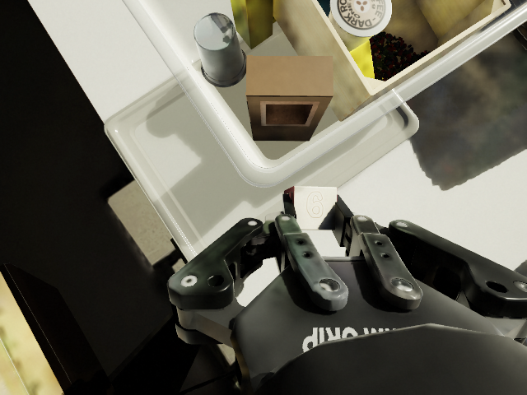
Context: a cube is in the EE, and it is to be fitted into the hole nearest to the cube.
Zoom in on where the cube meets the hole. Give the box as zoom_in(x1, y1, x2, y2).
zoom_in(210, 60, 410, 260)
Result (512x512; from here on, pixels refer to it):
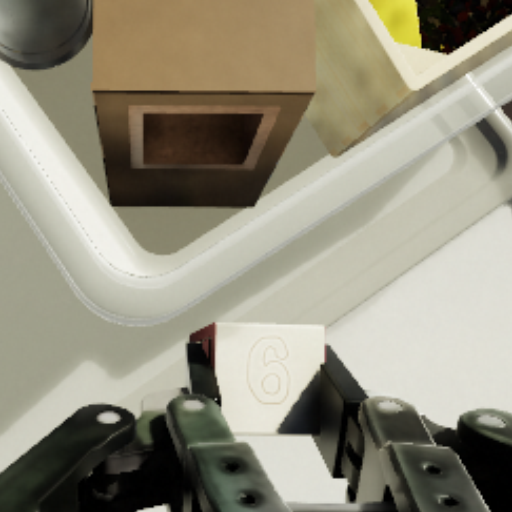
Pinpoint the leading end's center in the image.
[252, 330]
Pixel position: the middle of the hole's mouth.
[197, 141]
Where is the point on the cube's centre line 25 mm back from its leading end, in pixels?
[252, 416]
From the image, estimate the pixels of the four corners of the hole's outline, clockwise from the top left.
[142, 112], [264, 113], [243, 164], [142, 163]
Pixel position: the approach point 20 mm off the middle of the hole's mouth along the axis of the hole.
[197, 204]
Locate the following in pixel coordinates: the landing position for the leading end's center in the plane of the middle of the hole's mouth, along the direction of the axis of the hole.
[251, 135]
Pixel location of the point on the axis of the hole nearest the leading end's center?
[196, 331]
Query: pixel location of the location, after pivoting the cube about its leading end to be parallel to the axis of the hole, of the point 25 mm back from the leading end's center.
[252, 416]
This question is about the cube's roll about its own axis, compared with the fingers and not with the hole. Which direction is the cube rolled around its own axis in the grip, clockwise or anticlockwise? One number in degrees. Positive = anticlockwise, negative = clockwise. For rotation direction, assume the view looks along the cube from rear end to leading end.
-9
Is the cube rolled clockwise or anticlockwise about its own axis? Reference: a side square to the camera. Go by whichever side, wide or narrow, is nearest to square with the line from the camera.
clockwise
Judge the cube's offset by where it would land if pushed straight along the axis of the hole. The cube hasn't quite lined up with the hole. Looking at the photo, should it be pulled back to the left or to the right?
It should be pulled back to the left.
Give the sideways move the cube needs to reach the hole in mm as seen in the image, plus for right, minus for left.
-16 mm
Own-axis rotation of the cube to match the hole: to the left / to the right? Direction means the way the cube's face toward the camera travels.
left
